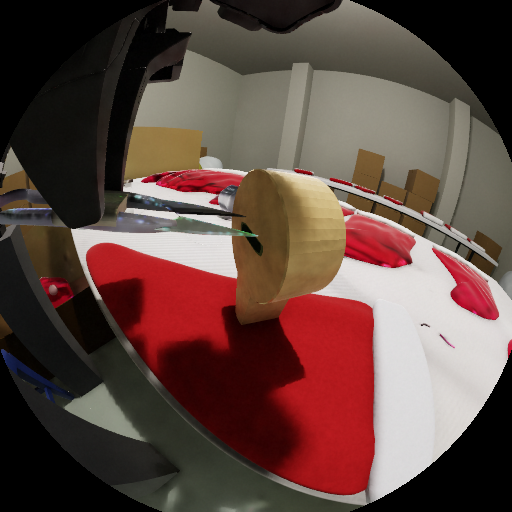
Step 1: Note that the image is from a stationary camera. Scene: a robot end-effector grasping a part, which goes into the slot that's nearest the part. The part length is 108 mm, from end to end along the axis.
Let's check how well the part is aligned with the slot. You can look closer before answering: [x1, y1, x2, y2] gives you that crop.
[60, 90, 310, 340]
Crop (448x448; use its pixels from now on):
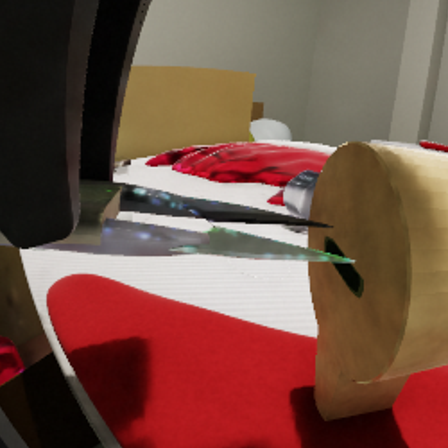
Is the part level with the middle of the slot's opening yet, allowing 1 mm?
yes
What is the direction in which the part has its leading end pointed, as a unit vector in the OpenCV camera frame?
[0.84, 0.06, 0.53]
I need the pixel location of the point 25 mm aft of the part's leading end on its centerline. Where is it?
(233, 227)
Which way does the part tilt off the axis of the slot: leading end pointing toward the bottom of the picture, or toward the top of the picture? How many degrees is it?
9° down
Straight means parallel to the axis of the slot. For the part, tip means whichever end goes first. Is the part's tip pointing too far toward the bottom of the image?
Yes
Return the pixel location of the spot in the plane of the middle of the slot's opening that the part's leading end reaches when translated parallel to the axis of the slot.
(352, 244)
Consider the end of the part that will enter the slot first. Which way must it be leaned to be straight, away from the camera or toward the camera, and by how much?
Toward the camera, 8°
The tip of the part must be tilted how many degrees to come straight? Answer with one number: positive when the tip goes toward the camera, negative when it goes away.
+8°
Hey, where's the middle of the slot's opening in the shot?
(341, 263)
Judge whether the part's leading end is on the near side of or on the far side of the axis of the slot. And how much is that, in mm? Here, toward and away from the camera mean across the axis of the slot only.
6.8 mm to the near side
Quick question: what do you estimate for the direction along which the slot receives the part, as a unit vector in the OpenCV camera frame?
[0.91, -0.09, 0.40]
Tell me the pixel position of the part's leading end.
(348, 244)
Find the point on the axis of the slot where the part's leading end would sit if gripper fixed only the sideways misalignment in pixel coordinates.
(337, 263)
